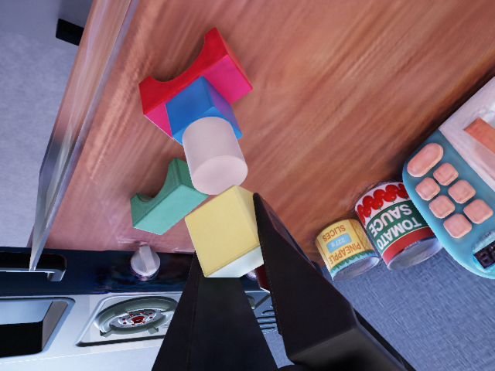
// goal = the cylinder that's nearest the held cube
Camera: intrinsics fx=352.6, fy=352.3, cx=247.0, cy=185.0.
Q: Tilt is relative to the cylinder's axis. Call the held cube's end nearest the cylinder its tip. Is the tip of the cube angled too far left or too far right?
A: Too far left
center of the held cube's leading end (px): (226, 206)
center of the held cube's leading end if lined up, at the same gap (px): (230, 207)
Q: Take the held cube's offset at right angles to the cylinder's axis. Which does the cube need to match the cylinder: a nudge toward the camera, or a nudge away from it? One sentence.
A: It needs a nudge away from the camera.
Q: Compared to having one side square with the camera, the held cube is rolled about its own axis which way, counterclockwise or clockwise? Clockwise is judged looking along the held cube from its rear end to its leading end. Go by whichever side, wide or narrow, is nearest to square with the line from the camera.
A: counterclockwise
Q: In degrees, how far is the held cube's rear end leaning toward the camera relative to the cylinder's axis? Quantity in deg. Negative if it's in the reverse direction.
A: -11
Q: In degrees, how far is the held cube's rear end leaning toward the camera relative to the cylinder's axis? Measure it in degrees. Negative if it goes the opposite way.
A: -11
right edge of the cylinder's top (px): (248, 168)
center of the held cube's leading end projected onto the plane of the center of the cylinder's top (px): (216, 175)
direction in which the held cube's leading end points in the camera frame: [-0.39, -0.82, 0.42]
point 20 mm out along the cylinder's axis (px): (230, 208)
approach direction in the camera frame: [-0.28, -0.75, 0.60]
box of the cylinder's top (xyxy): [192, 156, 247, 195]
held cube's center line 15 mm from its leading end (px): (238, 235)
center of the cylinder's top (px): (220, 176)
